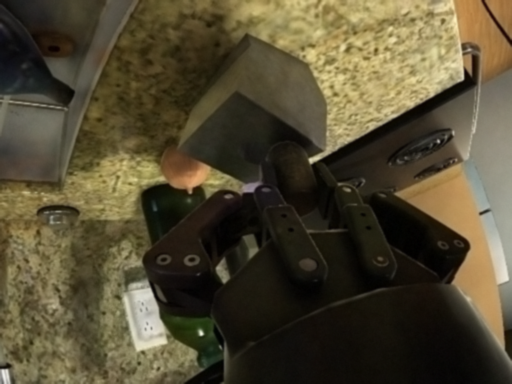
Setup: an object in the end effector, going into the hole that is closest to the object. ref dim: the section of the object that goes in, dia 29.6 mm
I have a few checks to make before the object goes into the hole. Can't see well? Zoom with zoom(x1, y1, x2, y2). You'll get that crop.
zoom(220, 80, 410, 270)
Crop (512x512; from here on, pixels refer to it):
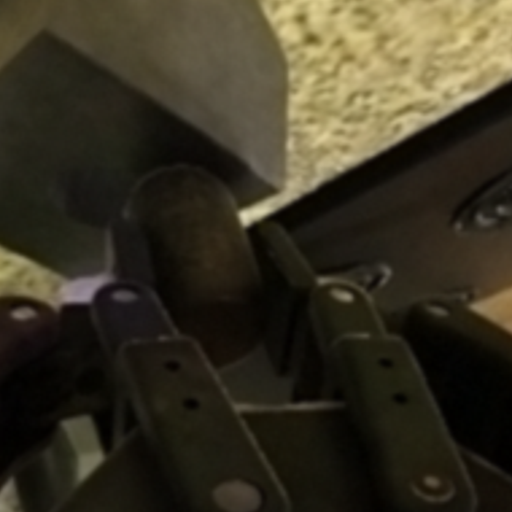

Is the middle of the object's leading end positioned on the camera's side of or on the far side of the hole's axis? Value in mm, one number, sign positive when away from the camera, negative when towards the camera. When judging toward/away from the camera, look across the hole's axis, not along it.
-10

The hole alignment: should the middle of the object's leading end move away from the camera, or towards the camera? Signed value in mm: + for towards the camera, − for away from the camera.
-10

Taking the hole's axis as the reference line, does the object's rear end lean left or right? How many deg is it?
Right, 12°

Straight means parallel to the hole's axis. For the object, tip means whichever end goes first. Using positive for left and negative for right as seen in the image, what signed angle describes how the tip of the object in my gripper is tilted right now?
12°

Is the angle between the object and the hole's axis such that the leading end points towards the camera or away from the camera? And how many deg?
Away, 20°

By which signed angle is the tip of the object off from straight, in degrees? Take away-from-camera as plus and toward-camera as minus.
+20°

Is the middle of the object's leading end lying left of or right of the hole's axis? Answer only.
Right
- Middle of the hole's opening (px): (103, 199)
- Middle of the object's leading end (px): (176, 204)
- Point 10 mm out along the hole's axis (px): (98, 229)
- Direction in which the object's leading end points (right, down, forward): [-0.06, -0.72, 0.69]
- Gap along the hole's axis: 4 mm
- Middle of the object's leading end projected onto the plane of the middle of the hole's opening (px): (178, 191)
